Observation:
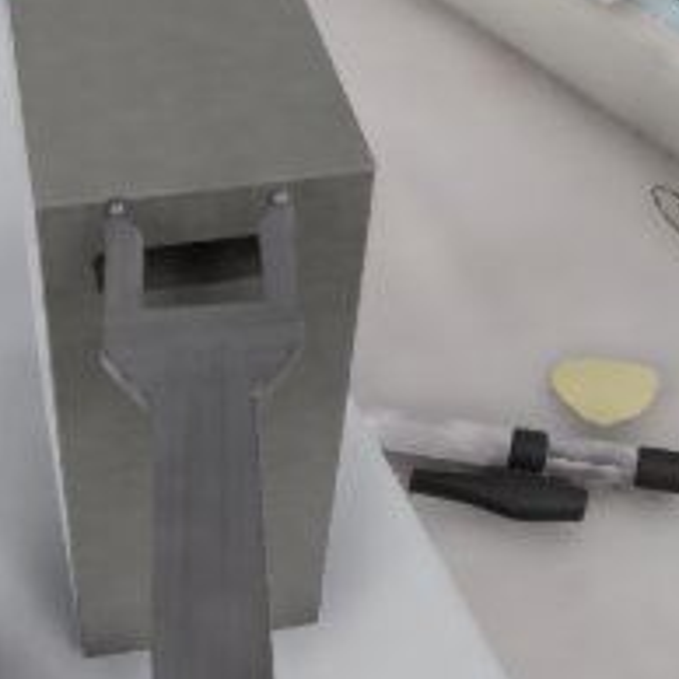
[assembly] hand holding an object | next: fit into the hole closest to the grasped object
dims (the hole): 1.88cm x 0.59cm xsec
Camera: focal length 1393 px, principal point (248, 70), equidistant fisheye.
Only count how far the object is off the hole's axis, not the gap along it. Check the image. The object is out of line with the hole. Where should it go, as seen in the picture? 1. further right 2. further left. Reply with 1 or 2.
2
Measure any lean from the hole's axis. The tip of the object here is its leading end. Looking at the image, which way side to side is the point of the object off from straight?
Right
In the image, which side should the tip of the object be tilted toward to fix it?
Left
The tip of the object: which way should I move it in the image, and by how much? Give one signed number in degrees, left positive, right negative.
9°
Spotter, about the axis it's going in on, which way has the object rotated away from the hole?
Counterclockwise
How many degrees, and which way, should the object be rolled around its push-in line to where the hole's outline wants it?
5° clockwise.
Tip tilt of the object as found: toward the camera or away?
As found, the tip is tilted 2° away from the camera.
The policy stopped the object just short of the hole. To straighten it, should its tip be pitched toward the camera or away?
Its tip should be pitched toward the camera.
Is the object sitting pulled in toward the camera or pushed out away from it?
Pulled in toward the camera, 10 mm.
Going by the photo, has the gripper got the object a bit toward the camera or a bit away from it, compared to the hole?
A bit toward the camera, 10 mm.
